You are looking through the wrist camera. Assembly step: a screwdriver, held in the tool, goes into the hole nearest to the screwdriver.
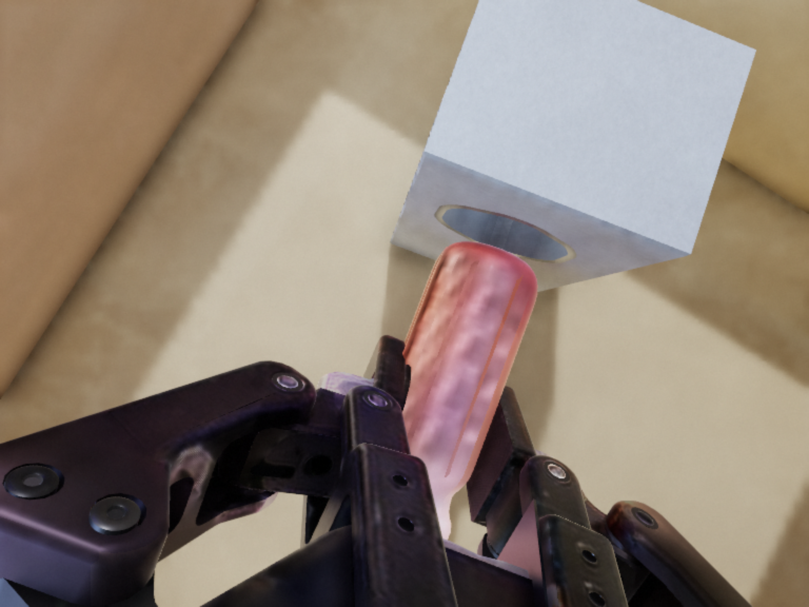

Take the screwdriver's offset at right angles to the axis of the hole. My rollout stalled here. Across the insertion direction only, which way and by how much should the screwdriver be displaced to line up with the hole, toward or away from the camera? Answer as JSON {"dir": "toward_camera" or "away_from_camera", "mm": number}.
{"dir": "toward_camera", "mm": 3.9}

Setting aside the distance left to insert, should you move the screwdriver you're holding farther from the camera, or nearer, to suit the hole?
Nearer

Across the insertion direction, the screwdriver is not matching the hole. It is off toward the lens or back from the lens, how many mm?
Back from the lens, 3.9 mm.
